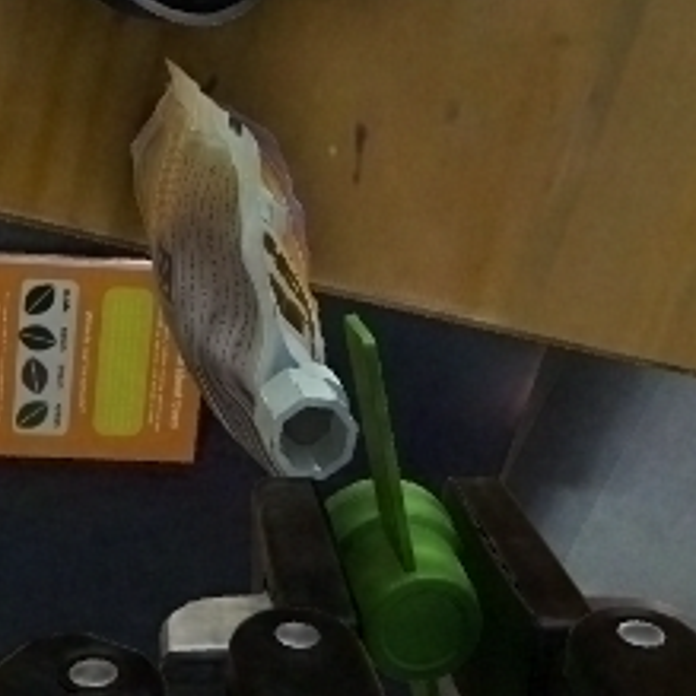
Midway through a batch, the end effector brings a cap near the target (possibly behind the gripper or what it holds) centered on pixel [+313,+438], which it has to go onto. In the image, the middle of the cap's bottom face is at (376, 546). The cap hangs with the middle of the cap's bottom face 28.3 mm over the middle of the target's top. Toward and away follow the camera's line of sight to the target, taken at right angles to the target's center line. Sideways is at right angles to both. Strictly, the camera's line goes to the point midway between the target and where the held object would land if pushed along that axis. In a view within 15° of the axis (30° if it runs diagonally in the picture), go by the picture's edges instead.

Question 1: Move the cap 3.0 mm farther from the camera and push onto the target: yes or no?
No. That move goes the wrong way. Move the cap 3.0 mm closer to the camera. Then guide it straight on.
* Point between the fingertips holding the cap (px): (371, 551)
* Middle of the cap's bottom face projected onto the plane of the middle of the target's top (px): (324, 455)
